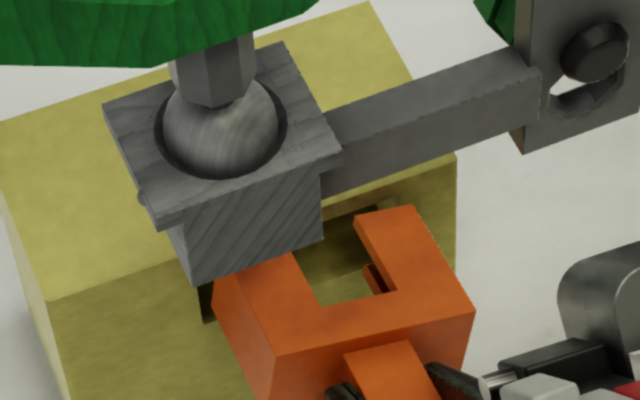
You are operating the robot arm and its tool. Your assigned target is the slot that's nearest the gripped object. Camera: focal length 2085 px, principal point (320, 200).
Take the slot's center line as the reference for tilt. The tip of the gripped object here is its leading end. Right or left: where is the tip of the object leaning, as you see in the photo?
left
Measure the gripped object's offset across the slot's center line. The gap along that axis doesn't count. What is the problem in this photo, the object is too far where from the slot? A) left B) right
B
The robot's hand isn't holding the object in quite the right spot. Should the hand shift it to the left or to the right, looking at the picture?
It should shift it to the left.
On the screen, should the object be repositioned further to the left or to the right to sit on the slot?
It should be repositioned further to the left.
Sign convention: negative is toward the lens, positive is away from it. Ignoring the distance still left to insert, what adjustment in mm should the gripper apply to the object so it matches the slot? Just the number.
9.4
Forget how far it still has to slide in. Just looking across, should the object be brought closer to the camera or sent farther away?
farther away
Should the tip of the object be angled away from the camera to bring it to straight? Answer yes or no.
no
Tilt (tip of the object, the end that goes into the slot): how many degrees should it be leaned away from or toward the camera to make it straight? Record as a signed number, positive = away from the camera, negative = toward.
-5°
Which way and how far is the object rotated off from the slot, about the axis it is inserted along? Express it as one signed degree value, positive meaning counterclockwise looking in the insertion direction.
-12°
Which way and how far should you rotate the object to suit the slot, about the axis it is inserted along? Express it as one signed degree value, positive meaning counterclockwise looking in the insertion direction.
+12°
